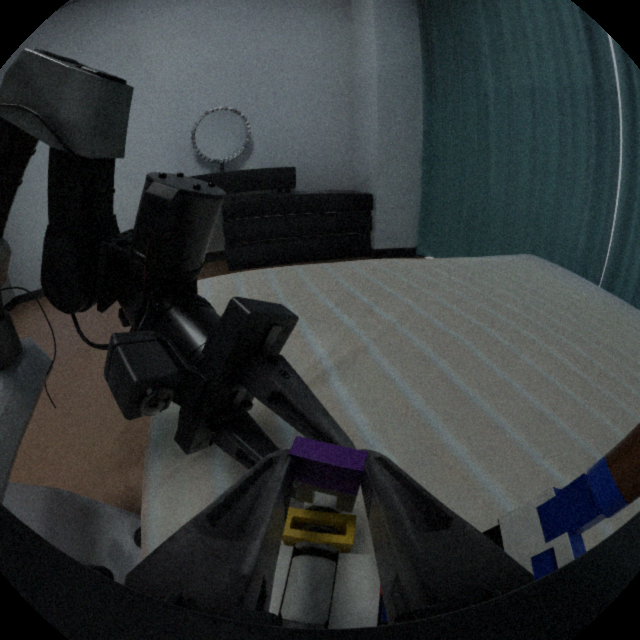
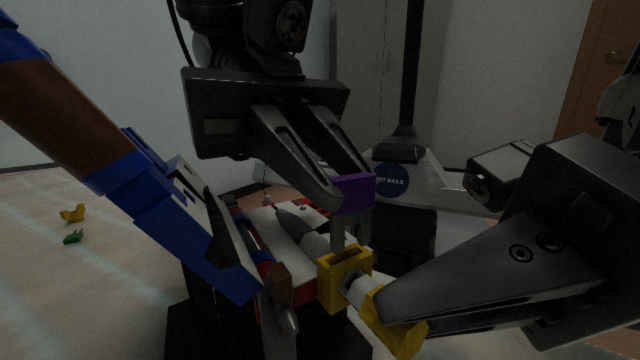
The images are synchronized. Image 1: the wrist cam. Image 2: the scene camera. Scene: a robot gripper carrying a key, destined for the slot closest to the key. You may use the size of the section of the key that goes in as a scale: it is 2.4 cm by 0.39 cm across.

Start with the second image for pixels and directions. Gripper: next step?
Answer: Twist the key 8.1° counterclockwise, as seen from its top. Move the key 3.3 mm left and 6.6 mm away from the camera. Then slide it straight in.
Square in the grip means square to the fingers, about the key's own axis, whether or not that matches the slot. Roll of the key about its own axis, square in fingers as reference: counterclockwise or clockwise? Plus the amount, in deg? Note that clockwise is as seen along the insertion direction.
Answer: clockwise, 15.2°
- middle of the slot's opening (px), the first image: (318, 526)
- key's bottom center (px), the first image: (324, 505)
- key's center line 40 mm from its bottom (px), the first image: (328, 457)
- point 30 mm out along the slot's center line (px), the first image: (318, 500)
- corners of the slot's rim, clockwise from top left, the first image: (292, 516), (347, 523), (346, 535), (289, 528)
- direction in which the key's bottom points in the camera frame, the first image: [-0.01, 0.88, 0.48]
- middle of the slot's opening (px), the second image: (344, 255)
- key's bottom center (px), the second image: (350, 249)
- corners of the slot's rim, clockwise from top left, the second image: (324, 260), (356, 246), (363, 251), (330, 266)
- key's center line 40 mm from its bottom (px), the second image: (351, 181)
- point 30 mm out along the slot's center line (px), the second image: (345, 210)
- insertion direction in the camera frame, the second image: [0.02, 0.96, 0.28]
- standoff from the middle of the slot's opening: 9.4 mm
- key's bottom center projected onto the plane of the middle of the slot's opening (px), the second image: (350, 263)
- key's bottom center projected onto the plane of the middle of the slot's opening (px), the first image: (324, 512)
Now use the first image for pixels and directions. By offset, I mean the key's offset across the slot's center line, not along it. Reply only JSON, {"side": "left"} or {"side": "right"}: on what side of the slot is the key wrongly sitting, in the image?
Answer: {"side": "right"}
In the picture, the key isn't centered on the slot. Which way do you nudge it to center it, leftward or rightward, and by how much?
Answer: Leftward, 2.5 mm
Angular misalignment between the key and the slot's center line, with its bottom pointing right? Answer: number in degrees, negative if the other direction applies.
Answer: -0.7
